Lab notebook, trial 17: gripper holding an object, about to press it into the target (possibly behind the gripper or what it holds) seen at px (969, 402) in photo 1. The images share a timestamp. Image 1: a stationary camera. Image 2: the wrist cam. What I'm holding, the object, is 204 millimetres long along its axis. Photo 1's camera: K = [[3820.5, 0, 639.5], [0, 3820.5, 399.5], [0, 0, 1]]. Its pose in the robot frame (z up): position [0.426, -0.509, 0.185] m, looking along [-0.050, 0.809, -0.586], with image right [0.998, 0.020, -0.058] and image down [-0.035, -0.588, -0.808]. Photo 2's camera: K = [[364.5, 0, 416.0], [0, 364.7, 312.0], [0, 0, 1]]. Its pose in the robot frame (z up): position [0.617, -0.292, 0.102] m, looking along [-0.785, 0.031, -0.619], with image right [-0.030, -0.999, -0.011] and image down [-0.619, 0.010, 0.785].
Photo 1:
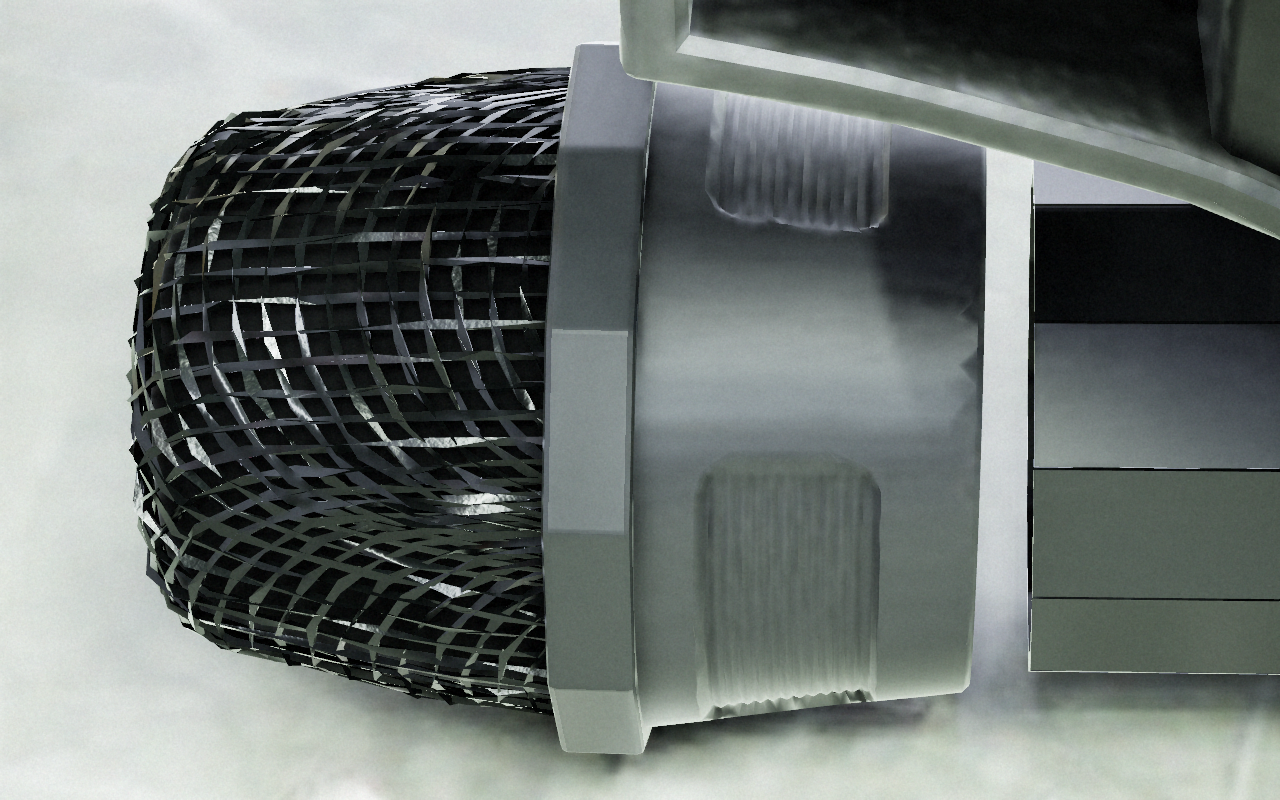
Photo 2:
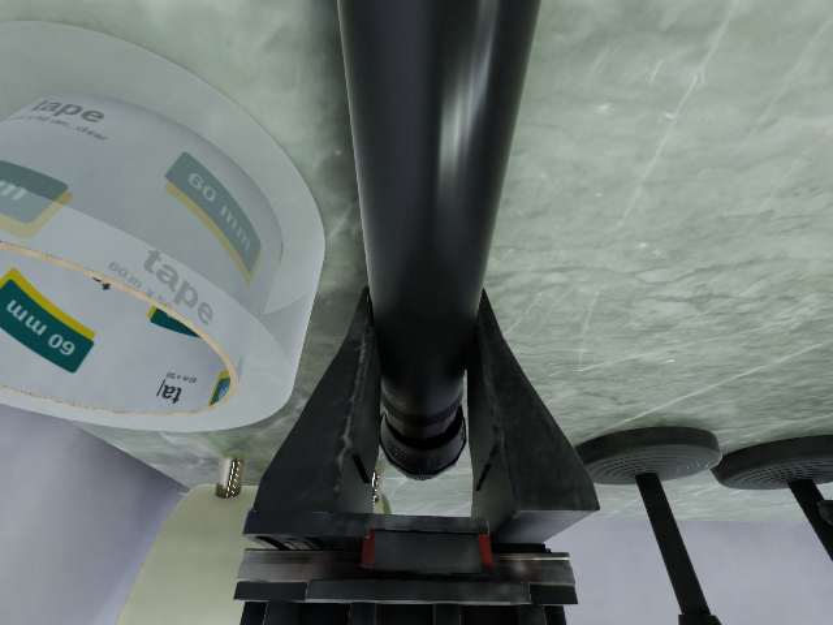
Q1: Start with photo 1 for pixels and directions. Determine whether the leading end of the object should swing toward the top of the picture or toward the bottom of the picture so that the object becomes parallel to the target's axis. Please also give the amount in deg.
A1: up, 2 degrees
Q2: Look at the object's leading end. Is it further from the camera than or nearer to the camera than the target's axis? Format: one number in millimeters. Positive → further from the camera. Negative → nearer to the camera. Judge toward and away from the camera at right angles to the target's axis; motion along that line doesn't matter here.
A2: 3.1
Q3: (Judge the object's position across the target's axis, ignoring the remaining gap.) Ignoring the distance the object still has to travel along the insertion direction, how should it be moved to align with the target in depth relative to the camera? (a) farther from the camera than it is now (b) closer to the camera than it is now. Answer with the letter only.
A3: b
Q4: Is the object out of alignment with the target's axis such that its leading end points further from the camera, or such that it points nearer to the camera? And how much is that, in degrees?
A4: further, 1 degree
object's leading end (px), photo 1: (1026, 414)
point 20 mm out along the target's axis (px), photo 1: (1253, 409)
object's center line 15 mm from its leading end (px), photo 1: (1237, 413)
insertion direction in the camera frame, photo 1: [-1.00, -0.03, 0.07]
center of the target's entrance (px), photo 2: (424, 411)
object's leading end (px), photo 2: (420, 403)
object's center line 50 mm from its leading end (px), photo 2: (422, 351)
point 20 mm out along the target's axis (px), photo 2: (425, 393)
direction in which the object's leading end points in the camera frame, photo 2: [-0.01, 0.62, 0.78]
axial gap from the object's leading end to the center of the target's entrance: 4.2 mm
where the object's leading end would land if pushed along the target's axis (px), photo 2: (420, 407)
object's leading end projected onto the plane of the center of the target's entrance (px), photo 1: (968, 412)
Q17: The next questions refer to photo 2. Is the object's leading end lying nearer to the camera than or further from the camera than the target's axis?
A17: further
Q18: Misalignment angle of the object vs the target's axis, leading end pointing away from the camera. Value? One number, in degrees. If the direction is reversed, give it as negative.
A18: 2
